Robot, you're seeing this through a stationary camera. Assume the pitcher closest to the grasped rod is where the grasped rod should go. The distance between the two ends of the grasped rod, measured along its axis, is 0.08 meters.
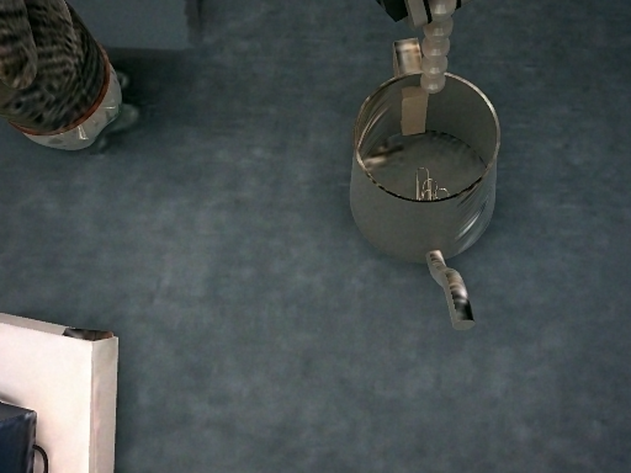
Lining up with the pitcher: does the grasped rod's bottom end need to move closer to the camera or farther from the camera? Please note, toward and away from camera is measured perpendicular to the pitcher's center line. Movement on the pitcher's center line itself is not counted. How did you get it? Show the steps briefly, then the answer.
Bottom at (432, 82), pitcher at (425, 134)
Gap along the axis ≈ 1.0 mm
Pushed straight in, it lands at (432, 83)
Its miss has a component of 51.0 px farther from the camera
Scale that way ≈ 2.05 px/mm
Offset = 51.0 / 2.05 = 24.9 mm
Answer: closer

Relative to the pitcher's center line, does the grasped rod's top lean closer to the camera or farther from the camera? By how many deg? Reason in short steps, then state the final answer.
If it were straight, the grasped rod would be seen about 30° from end-on
It's seen about 24° from end-on
Its top leans 30 - 24 = 6° closer to the camera, so its bottom points farther from the camera
Answer: closer, 6°
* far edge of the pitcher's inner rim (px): (430, 72)
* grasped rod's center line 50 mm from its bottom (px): (438, 27)
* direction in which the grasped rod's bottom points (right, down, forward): [0.14, 0.18, 0.97]
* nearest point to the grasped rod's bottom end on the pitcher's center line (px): (425, 133)
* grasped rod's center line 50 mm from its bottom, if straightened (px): (438, 13)
